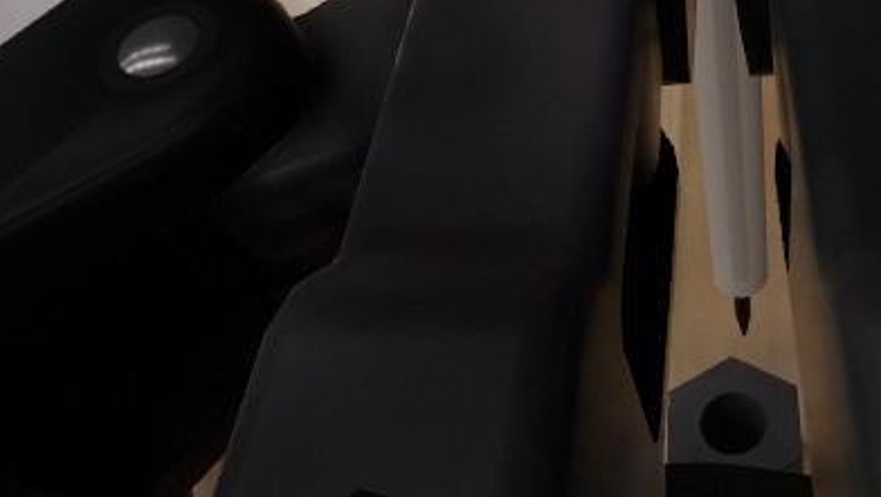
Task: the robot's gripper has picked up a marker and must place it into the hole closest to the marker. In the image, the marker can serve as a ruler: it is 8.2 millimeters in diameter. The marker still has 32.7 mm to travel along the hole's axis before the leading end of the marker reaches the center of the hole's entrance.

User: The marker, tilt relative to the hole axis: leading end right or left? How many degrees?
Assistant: 1 deg left
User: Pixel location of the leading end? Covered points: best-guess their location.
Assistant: x=744, y=334
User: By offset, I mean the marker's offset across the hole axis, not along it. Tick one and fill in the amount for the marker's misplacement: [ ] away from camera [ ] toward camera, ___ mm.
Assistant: Toward camera, 2.2 mm
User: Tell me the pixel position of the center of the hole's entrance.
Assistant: x=733, y=422
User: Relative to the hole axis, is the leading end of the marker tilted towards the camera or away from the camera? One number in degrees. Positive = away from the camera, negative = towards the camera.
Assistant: 0
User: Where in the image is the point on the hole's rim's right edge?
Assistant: x=766, y=418
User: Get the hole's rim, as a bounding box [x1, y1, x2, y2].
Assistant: [699, 392, 766, 455]
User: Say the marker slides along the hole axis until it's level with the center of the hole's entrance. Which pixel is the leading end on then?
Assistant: x=754, y=431
